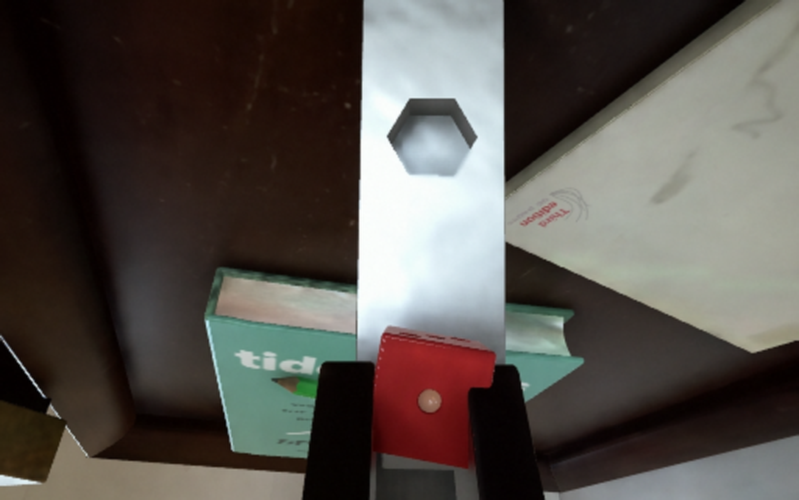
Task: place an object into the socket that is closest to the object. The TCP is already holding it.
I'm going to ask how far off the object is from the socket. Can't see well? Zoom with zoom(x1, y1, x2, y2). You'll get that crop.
zoom(260, 210, 550, 500)
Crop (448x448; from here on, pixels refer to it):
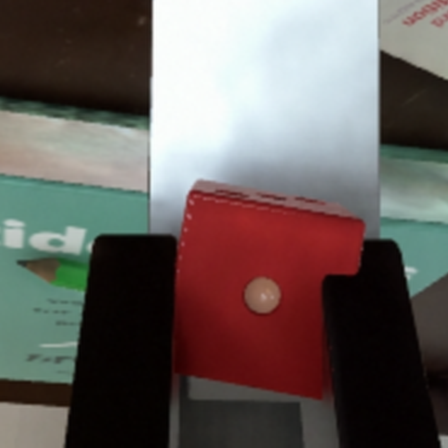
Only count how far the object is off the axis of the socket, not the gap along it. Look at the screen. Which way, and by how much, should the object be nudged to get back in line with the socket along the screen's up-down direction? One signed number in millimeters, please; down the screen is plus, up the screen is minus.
+7.6 mm
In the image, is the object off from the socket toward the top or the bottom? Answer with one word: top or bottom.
top
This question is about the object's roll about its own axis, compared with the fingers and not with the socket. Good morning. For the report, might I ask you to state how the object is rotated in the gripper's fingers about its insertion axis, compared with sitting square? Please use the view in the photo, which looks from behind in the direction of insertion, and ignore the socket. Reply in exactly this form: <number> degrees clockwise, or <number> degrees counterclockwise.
10 degrees clockwise
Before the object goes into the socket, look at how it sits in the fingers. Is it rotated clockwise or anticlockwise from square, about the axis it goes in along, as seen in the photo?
It's rotated clockwise from square.
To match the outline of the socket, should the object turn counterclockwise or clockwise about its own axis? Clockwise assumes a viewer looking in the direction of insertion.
Counterclockwise
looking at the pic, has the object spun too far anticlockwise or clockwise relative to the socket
clockwise
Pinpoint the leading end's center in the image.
[256, 264]
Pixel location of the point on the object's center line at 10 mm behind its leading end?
[260, 284]
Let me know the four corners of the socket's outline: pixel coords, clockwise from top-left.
[189, 248], [336, 251], [336, 402], [187, 399]
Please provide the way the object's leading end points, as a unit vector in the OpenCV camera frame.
[0.01, 0.08, 1.00]
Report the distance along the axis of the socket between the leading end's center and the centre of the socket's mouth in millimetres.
Unclear when looking along the axis: probably 0 to 11 mm. A look from the side would settle it.
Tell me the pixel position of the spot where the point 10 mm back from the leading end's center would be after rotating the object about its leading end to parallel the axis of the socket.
[260, 283]
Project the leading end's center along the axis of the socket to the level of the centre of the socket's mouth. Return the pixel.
[253, 252]
